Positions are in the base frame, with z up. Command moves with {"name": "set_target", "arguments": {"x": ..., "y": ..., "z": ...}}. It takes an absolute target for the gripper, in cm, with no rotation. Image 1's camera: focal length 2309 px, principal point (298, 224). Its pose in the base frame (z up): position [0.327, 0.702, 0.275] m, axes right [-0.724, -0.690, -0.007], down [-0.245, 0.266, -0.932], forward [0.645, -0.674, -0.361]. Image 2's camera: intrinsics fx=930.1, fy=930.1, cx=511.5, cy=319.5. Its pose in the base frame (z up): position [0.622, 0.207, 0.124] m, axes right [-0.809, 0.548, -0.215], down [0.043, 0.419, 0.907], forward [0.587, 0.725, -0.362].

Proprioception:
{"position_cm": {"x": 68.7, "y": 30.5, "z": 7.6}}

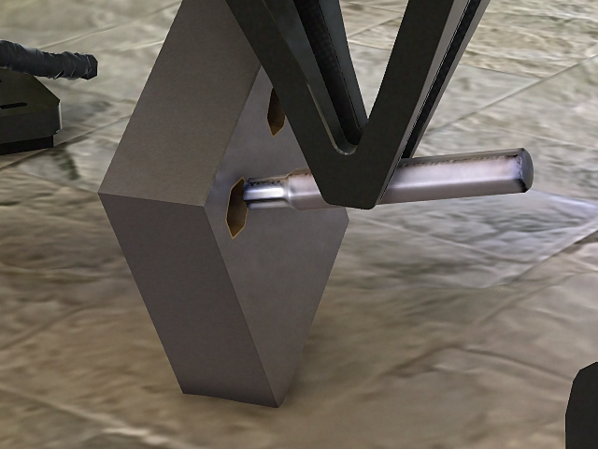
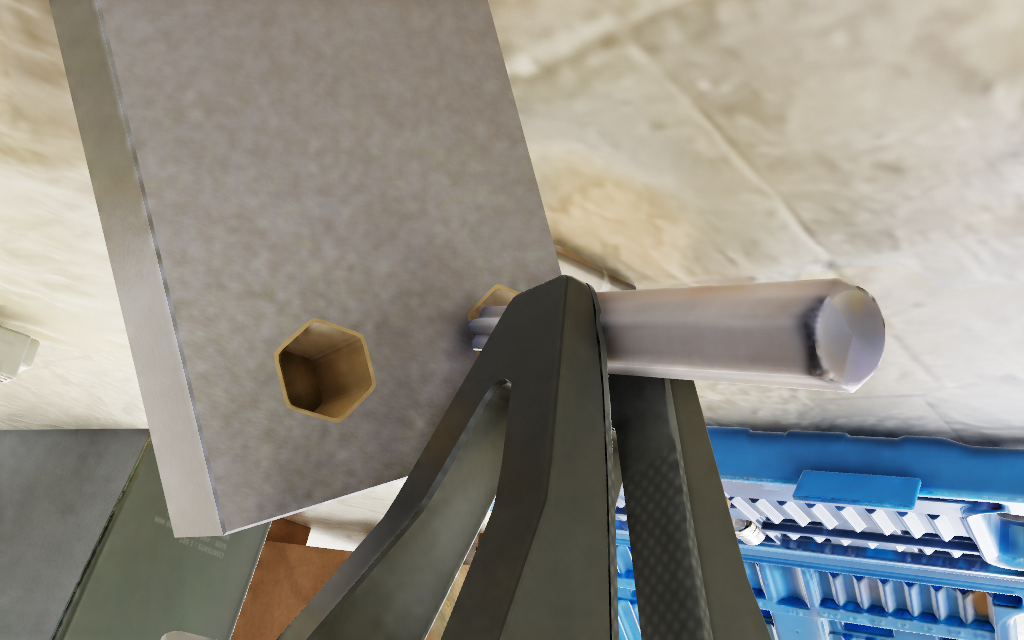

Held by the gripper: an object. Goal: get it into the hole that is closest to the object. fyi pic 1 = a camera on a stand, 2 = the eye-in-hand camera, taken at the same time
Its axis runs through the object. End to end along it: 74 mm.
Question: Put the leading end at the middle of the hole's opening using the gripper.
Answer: {"name": "set_target", "arguments": {"x": 68.6, "y": 30.9, "z": 7.4}}
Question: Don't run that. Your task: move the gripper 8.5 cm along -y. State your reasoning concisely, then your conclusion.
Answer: Now at {"x": 68.7, "y": 30.5, "z": 7.6}
Move by {"x": 0.0, "y": -8.5, "z": 0.0}
x: 68.7 + 0.0 = 68.7
y: 30.5 - 8.5 = 22.0
z: 7.6 + 0.0 = 7.6
So: {"name": "set_target", "arguments": {"x": 68.7, "y": 22.0, "z": 7.6}}
